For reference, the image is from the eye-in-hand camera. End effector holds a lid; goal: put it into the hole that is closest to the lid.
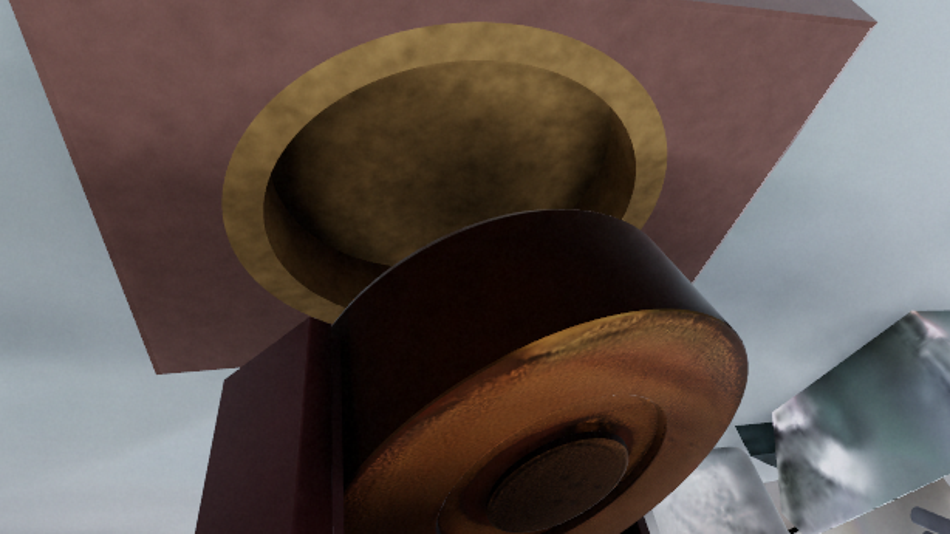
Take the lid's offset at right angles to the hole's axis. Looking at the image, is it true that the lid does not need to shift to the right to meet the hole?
Yes
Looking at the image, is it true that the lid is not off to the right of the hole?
No
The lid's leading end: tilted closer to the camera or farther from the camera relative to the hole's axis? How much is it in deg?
8° farther
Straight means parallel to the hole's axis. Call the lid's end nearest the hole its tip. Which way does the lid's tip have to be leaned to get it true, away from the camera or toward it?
Toward
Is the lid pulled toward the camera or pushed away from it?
pushed
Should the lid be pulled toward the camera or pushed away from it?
pulled
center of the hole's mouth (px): [461, 216]
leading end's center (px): [496, 357]
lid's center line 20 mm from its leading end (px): [537, 440]
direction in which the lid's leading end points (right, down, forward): [-0.40, -0.56, 0.73]
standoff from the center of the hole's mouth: 33.1 mm
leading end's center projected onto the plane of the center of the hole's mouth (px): [470, 236]
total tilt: 14°
